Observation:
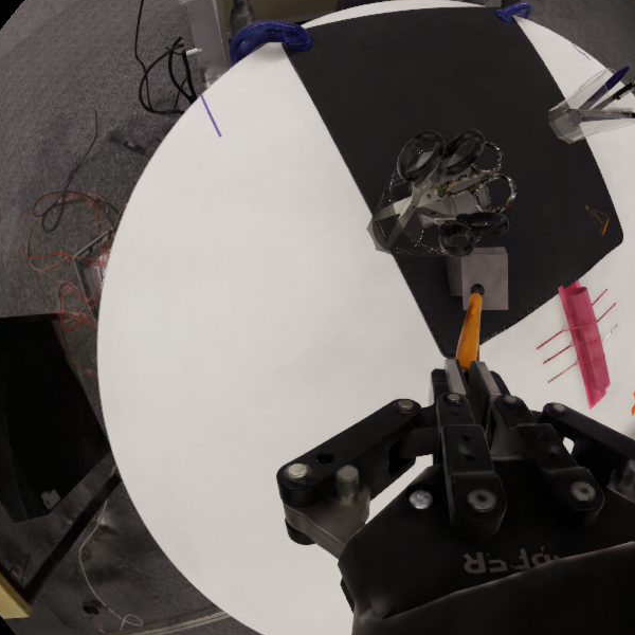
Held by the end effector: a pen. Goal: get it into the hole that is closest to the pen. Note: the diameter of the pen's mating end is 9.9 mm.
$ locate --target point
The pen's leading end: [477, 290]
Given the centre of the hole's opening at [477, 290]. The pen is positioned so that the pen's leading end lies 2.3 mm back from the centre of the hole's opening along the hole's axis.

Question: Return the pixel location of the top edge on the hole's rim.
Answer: [477, 283]
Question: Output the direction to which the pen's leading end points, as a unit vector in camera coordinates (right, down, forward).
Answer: [0.26, -0.44, 0.86]
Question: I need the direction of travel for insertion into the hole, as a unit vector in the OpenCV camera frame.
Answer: [0.25, -0.33, 0.91]
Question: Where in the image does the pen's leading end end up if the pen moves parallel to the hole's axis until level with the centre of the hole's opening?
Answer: [477, 290]
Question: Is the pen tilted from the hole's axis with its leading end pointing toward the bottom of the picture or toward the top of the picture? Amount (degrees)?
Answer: 7° up
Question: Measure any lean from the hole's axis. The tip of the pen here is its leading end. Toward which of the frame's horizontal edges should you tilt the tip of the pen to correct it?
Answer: Toward the bottom edge
